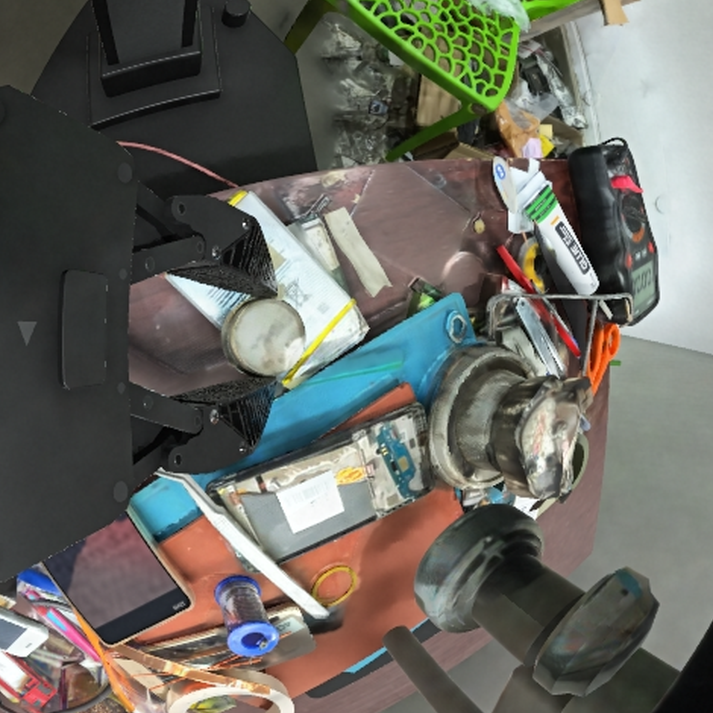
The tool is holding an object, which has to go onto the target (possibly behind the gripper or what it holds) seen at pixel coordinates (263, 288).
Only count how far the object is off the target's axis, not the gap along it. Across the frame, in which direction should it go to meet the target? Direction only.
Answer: right

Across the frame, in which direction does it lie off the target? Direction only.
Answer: left

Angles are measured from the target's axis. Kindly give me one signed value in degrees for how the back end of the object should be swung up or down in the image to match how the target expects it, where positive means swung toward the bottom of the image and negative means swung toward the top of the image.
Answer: +8°

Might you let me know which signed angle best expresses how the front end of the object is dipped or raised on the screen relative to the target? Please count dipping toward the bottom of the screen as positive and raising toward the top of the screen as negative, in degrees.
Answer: +8°

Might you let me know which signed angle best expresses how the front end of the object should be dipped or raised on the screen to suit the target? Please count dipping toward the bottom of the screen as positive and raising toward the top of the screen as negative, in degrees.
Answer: -8°

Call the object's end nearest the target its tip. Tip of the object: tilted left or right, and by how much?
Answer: Left by 8°

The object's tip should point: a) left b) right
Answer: b

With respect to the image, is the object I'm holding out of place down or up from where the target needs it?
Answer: down

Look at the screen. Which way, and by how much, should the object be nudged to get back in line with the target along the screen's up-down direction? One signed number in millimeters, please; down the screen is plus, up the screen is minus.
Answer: -24.9 mm

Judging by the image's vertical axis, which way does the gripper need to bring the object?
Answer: Up
